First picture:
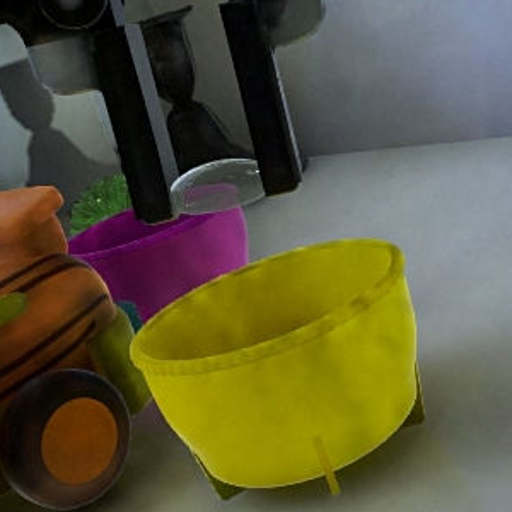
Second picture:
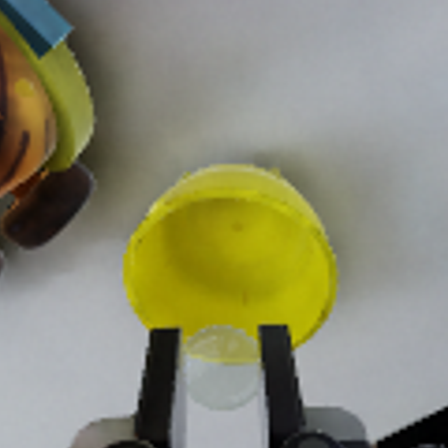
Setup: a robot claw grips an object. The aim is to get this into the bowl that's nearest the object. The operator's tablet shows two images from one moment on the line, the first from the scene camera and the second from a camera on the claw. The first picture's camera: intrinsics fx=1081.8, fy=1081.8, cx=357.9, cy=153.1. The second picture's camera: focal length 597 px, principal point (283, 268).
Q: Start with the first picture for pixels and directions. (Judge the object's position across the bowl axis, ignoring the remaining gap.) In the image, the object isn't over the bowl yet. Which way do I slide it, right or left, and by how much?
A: Right, 1 mm

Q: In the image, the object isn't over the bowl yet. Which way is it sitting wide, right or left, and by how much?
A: Left, 1 mm

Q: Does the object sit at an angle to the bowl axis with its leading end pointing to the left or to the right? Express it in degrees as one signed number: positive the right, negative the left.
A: -7

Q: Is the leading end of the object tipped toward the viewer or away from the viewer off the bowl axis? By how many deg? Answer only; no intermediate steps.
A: toward, 24°

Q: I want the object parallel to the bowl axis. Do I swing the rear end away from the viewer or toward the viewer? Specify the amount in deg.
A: toward, 24°

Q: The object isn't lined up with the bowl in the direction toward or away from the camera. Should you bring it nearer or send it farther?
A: Farther

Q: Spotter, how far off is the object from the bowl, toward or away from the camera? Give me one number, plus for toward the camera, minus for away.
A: +7 mm
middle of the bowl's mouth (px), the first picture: (265, 295)
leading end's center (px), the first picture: (224, 201)
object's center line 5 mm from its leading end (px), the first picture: (218, 177)
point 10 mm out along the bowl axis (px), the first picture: (249, 251)
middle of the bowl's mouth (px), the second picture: (230, 286)
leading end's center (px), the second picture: (222, 365)
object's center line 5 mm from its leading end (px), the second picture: (222, 371)
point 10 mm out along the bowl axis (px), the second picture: (227, 309)
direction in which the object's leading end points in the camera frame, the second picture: [-0.09, -0.16, 0.98]
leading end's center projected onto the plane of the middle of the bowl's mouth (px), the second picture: (229, 308)
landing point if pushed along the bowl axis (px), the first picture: (263, 307)

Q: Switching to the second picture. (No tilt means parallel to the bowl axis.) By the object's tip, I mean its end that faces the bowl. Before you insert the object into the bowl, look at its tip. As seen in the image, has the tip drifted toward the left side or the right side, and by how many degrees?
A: The left side, 2 degrees

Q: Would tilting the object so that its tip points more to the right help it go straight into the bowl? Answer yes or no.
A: yes
